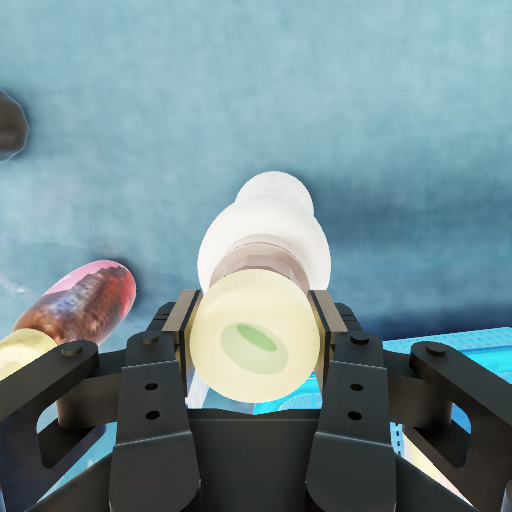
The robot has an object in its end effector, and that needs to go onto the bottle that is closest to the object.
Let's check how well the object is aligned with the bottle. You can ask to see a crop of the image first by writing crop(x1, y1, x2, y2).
crop(160, 220, 350, 410)
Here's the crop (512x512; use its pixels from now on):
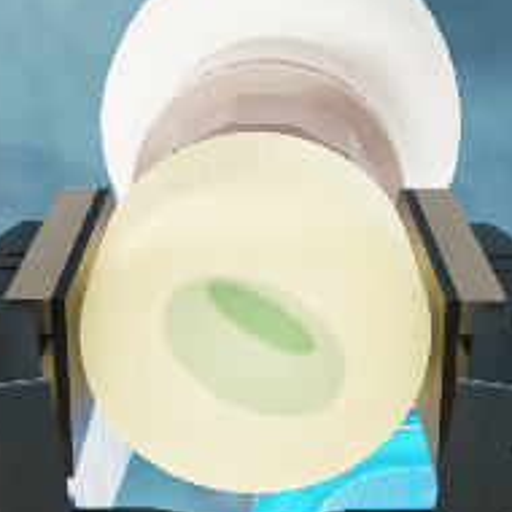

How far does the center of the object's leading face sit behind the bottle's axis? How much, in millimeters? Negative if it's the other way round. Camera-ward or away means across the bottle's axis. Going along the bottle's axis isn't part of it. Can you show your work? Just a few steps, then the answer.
Leading end at (255, 276), bottle at (260, 238)
Gap along the axis ≈ 12.6 mm
Pushed straight on, it lands at (262, 237)
Its miss has a component of 0.8 px toward the viewer
Scale that way ≈ 6.63 px/mm
Offset = 0.8 / 6.63 = 0.1 mm
Answer: -0.1

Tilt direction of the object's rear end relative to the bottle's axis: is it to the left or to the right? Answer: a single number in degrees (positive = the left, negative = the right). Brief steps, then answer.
Leading end at (255, 276)
10 mm back along its center line: (255, 313)
If it were straight, that would be at (249, 312)
The difference has a component of 6.2 px to the right
At about 8.34 px/mm, that's 6.2 / 8.34 = 0.7 mm
Its rear end leans asin(0.7 / 10) = 4° that way, so its leading end points to the left
Answer: -4

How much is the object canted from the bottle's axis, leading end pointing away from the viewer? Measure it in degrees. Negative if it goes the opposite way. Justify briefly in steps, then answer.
If it were straight, the object would be seen about 26° from end-on
It's seen about 26° from end-on
Its rear end leans 26 - 26 = 0°
Answer: 0

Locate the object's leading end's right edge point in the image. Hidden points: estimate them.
(408, 299)

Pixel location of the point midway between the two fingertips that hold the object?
(255, 268)

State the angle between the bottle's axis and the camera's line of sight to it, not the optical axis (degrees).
24°

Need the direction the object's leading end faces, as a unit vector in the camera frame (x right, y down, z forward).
[0.00, -0.29, 0.96]

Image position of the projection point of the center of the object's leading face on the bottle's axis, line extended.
(253, 277)
